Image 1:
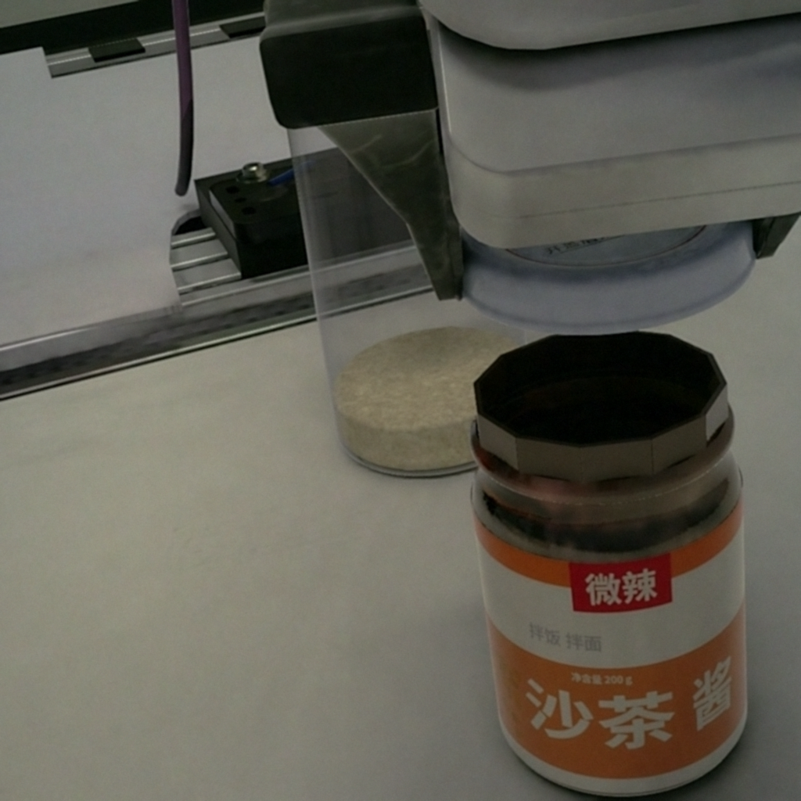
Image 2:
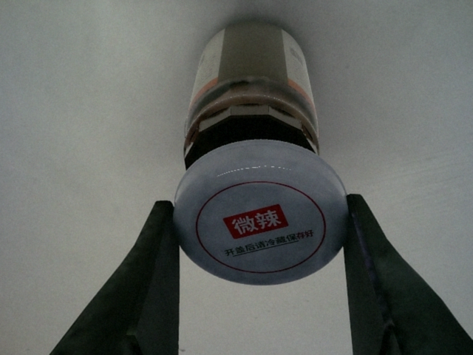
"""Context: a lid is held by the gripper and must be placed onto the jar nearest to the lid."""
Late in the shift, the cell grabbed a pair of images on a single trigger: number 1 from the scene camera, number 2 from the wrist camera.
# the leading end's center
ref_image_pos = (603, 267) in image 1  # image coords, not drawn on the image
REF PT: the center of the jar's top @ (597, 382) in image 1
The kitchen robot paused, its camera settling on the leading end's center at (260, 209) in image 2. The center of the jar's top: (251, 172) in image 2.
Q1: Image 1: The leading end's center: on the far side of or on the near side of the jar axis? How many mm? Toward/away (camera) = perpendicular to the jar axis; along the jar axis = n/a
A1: 2.9 mm to the far side

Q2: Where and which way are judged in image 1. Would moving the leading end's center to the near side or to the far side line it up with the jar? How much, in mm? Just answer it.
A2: 2.9 mm to the near side

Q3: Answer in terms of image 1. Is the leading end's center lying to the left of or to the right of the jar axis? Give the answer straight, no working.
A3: Right

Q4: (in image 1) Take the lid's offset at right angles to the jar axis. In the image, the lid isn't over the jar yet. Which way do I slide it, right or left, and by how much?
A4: Left, 3.2 mm

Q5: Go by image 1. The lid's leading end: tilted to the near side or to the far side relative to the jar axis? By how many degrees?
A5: 1° to the far side
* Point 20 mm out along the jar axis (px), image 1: (591, 300)
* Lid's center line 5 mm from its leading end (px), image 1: (602, 245)
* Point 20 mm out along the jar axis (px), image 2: (251, 204)
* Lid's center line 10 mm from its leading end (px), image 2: (260, 229)
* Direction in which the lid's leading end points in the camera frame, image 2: [0.04, -0.63, 0.78]
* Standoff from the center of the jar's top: 26.2 mm
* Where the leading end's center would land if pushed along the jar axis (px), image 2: (259, 167)
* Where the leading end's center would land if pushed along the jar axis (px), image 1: (611, 375)

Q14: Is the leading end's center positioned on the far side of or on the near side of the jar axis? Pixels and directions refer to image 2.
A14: Near side

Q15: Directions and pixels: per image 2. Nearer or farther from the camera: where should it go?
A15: farther
